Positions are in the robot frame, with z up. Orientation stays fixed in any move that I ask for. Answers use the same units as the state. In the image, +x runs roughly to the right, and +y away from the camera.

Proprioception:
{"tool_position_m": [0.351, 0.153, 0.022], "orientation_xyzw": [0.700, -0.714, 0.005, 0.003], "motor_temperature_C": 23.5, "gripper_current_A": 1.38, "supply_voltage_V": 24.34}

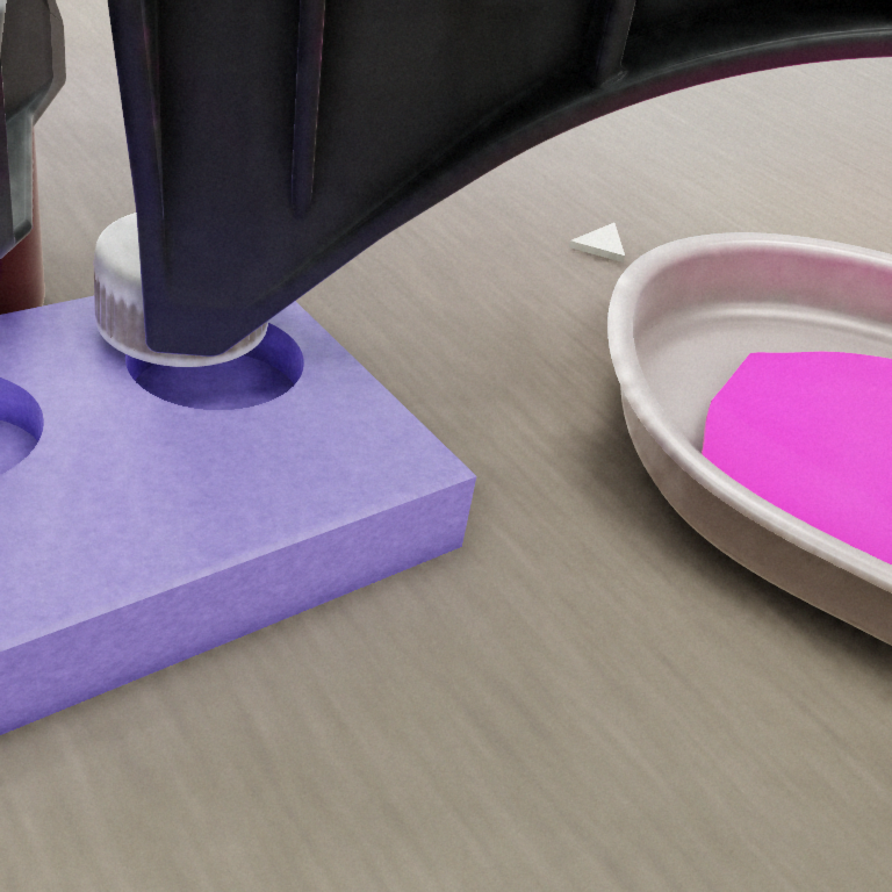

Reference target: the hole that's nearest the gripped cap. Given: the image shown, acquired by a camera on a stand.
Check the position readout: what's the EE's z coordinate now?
0.022
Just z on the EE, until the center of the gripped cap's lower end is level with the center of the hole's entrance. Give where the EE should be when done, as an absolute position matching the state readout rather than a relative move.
[0.351, 0.153, 0.020]
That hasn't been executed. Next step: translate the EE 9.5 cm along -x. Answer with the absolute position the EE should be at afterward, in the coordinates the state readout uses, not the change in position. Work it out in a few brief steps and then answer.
Now at [0.351, 0.153, 0.022]
Move by [-0.095, 0.000, 0.000]
x: 0.351 - 0.095 = 0.256
y: 0.153 + 0.000 = 0.153
z: 0.022 + 0.000 = 0.022
Answer: [0.256, 0.153, 0.022]
